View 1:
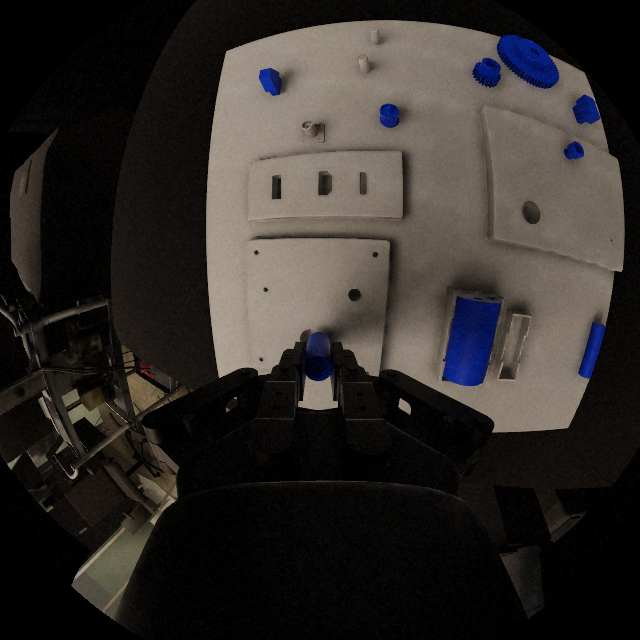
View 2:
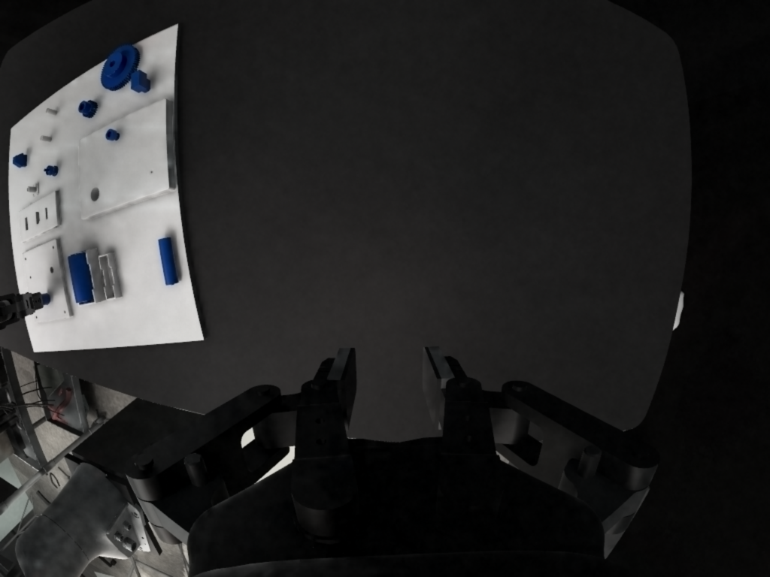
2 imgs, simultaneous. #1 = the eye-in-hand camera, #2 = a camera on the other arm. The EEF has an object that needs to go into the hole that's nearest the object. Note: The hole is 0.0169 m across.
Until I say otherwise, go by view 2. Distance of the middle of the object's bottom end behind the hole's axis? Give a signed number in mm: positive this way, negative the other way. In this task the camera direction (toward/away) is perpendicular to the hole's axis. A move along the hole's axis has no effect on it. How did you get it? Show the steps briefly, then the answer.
View 2: leading end at (46, 298), hole at (46, 299)
View 1: leading end at (318, 341), hole at (310, 340)
Let g be the gap along the axis, d the offset away from view 2's camera, and s the offset downward in view 2
s ≈ -0.2 mm
In view 2 it looks -1.5 mm out along the axis: 0.84 g + 0.54 d = -1.5
In view 1 it looks 5.5 mm across the axis (right is positive): -0.78 d + 0.63 s = 5.5
Solving: g = 2.9 mm, d = -7.2 mm
Final answer: -7.2

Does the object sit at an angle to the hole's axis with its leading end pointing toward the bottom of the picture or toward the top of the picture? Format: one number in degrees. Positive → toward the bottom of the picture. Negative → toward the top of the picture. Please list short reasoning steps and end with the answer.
Leading end at (46, 298)
10 mm back along its center line: (43, 299)
If it were straight, that would be at (42, 300)
The difference has a component of 0.3 px toward the top of the picture
At about 0.71 px/mm, that's 0.3 / 0.71 = 0.4 mm
Its back end leans asin(0.4 / 10) = 2° that way, so its leading end points toward the bottom of the picture
Final answer: 2

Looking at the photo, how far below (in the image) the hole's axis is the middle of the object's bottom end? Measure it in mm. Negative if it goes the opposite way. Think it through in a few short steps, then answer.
Leading end at (46, 298), hole at (46, 299)
Gap along the axis ≈ 2.9 mm
Pushed straight in, it lands at (48, 298)
Its miss has a component of 0.2 px toward the top of the picture
Scale that way ≈ 0.69 px/mm
Offset = 0.2 / 0.69 = 0.3 mm
Final answer: -0.3
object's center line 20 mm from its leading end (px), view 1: (318, 351)
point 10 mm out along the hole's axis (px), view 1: (306, 344)
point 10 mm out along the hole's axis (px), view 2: (41, 300)
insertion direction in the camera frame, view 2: [-0.01, -0.18, 0.98]
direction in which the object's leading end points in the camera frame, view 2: [-0.26, -0.10, 0.96]
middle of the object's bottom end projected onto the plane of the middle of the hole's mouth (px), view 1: (319, 340)

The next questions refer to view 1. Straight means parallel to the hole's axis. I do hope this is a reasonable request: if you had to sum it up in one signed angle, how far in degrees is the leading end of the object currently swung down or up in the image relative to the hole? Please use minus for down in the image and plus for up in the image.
-2°

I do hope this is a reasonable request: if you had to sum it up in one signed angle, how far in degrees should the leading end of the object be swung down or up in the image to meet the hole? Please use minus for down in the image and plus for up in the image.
+2°

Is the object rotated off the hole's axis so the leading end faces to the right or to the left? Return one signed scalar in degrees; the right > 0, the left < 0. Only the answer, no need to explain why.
-15

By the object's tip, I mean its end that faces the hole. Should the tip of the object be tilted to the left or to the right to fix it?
The tip should be tilted to the right.
